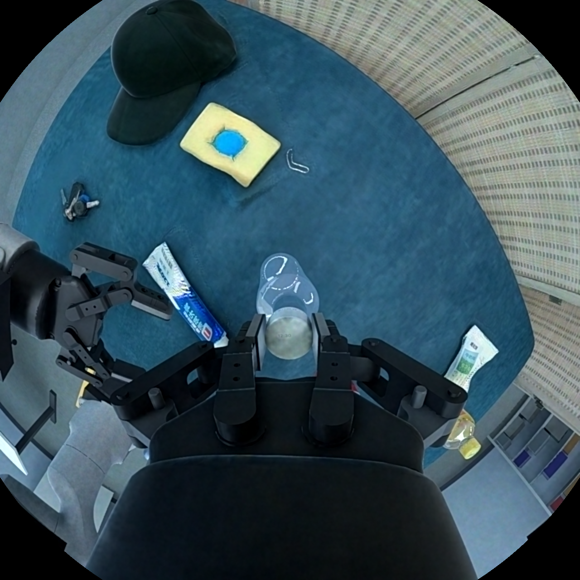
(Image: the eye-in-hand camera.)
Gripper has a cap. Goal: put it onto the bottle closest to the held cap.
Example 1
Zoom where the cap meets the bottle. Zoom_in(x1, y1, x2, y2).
zoom_in(240, 260, 340, 360)
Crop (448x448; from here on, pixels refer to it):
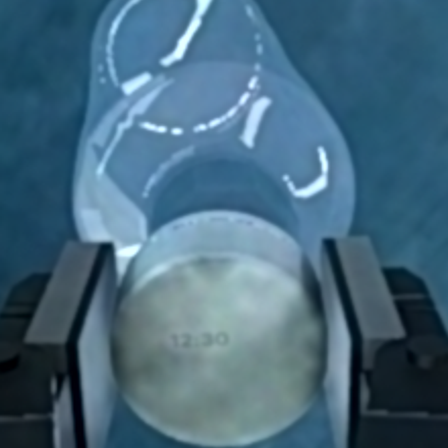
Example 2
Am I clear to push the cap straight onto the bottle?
No. Tilt the cap's tail end 5° right, pivoting on its leading end. Shift the cap 2.6 mm right and 1.8 mm toward the camera. Then slide it straight on.
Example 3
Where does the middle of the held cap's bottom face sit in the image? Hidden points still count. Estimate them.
(220, 304)
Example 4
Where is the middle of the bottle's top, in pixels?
(226, 252)
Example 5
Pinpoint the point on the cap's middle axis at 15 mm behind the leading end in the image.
(218, 350)
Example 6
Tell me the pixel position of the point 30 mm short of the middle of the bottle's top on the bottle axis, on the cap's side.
(243, 332)
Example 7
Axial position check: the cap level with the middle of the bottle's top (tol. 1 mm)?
No
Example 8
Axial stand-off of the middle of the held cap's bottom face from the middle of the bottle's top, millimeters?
15.8 mm
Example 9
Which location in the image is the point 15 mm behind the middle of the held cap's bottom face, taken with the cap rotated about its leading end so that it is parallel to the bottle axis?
(227, 348)
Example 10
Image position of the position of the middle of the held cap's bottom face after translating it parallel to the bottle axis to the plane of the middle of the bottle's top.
(213, 264)
